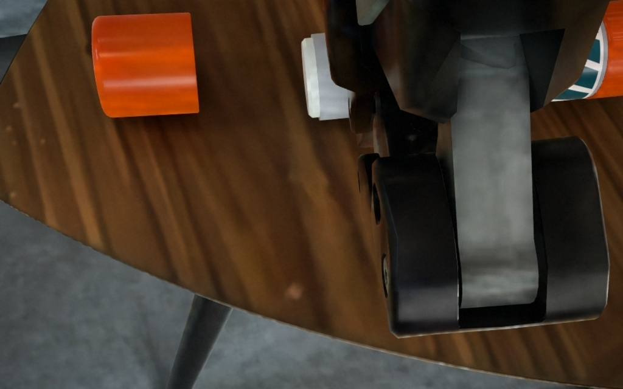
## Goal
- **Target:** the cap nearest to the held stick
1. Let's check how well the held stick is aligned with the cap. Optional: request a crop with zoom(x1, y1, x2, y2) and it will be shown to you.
zoom(150, 0, 410, 260)
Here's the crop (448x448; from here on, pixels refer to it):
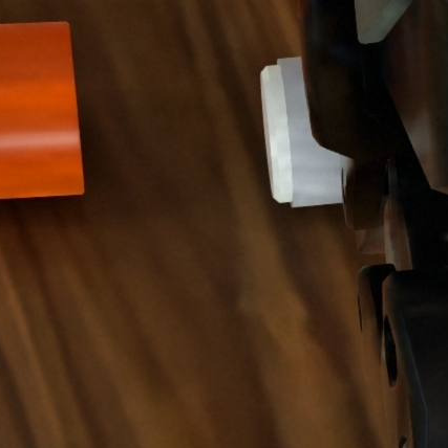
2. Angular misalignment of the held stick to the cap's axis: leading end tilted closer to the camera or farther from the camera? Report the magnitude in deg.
farther, 8°
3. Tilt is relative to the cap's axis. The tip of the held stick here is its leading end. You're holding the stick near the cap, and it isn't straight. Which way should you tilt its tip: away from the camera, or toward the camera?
toward
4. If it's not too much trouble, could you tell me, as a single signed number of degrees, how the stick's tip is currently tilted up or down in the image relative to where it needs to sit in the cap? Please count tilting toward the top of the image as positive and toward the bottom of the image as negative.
-2°
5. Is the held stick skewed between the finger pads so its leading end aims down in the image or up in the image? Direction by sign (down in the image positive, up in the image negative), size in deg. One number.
+1
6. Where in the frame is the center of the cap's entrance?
(76, 108)
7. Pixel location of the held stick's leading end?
(265, 135)
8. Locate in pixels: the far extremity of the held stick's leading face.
(263, 134)
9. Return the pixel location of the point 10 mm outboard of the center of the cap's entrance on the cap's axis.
(138, 105)
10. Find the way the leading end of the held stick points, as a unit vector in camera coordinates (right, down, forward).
[-0.99, 0.10, -0.03]
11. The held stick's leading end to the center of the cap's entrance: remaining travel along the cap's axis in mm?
30 mm
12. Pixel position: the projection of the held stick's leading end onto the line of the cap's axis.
(262, 99)
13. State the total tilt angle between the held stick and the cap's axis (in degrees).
8°
